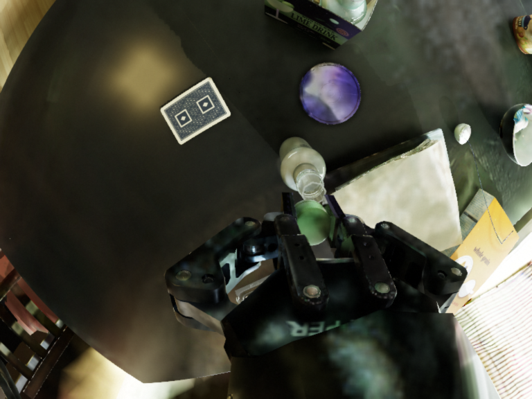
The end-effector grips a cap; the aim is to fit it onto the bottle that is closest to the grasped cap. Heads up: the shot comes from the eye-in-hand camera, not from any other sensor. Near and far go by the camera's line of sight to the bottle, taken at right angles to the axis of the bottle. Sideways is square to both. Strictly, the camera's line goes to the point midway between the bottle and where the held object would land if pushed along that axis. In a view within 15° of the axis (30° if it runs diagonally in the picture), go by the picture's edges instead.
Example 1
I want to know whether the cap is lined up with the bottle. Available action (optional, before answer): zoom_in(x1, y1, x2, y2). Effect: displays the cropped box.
zoom_in(250, 150, 360, 260)
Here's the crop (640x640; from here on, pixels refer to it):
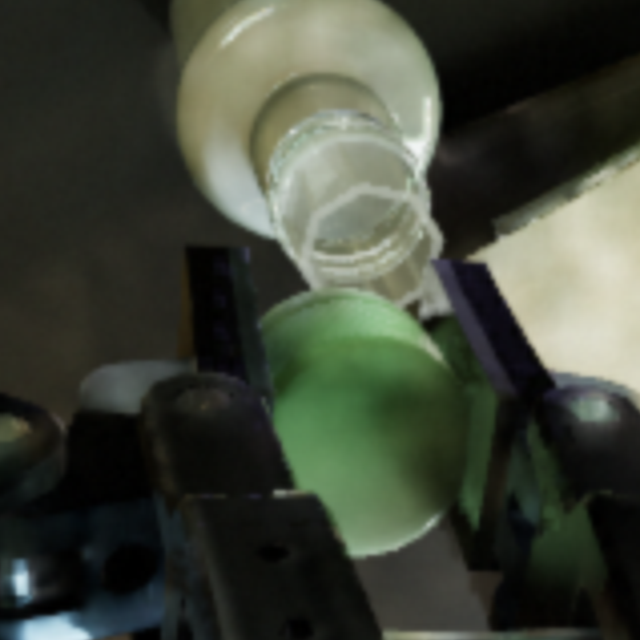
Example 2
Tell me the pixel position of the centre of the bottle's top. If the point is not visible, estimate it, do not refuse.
(371, 253)
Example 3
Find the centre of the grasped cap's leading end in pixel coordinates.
(332, 387)
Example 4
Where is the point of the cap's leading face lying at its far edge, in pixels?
(366, 476)
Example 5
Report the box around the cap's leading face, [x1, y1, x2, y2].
[230, 286, 432, 483]
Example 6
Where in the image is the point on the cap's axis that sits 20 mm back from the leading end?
(359, 443)
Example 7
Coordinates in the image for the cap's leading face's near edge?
(296, 293)
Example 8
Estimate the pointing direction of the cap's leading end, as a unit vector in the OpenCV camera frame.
[0.02, -0.23, 0.97]
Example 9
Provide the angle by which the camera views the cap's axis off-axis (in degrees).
19°
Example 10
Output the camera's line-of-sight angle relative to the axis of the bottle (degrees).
24°
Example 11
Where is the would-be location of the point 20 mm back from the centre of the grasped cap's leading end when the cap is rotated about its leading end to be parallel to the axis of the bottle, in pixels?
(357, 471)
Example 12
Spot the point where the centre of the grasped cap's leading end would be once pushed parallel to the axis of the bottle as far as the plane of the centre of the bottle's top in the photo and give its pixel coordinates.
(303, 292)
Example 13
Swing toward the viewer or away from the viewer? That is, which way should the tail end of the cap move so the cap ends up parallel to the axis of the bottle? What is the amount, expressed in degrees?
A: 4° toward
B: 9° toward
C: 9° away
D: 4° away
C
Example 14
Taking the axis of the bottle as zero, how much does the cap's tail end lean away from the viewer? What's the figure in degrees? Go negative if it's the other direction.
-9
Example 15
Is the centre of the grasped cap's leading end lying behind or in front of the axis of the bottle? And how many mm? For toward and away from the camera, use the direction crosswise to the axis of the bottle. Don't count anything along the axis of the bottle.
Behind, 1.9 mm
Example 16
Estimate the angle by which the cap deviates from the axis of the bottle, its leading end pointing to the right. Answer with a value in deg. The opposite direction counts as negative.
-4
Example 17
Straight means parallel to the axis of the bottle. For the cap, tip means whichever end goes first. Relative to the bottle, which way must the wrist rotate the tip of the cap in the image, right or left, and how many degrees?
Right, 4 degrees
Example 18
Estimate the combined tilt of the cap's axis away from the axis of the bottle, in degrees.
10°
